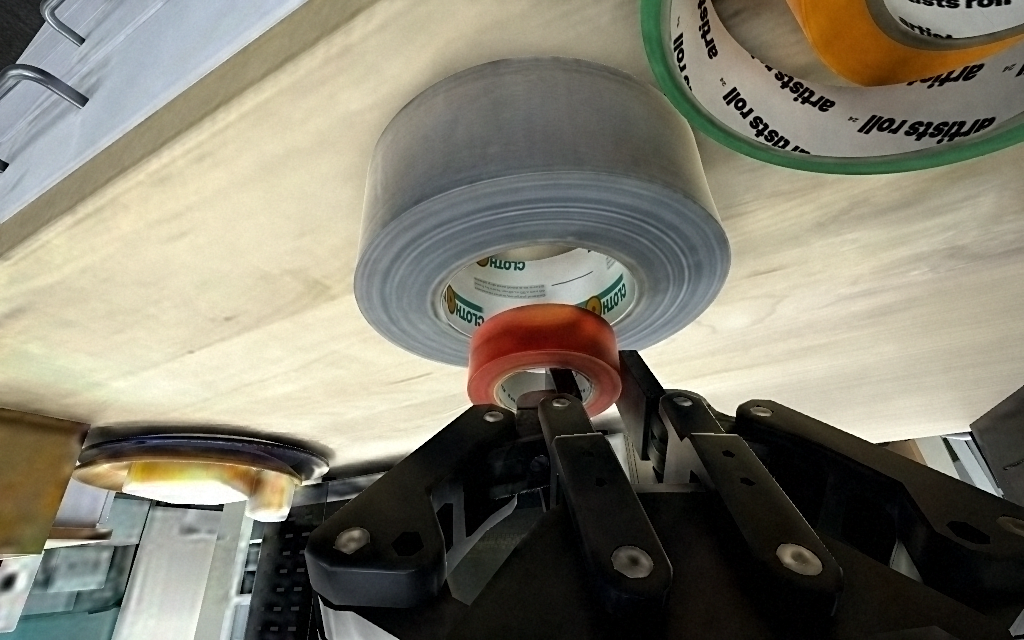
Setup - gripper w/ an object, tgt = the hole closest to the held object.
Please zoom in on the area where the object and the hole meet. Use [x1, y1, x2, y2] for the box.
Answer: [340, 170, 740, 570]
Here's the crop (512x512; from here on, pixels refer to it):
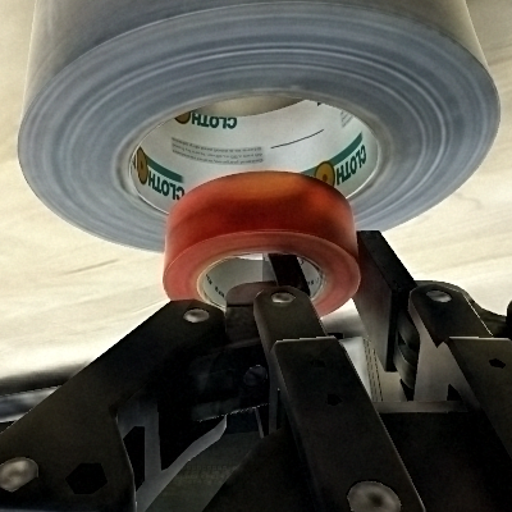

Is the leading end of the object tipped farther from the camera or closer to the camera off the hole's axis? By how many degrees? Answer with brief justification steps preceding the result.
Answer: Leading end at [259, 229]
10 mm back along its center line: [261, 258]
If it were straight, that would be at [262, 261]
The difference has a component of 2.3 px closer to the camera
At about 1.3 px/mm, that's 2.3 / 1.3 = 1.8 mm
Its back end leans asin(1.8 / 10) = 10° that way, so its leading end points farther from the camera
=> Farther, 10 deg
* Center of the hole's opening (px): [253, 172]
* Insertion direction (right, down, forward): [-0.04, -0.88, 0.47]
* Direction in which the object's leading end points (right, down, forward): [-0.01, -0.78, 0.62]
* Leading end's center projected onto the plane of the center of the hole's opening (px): [255, 174]
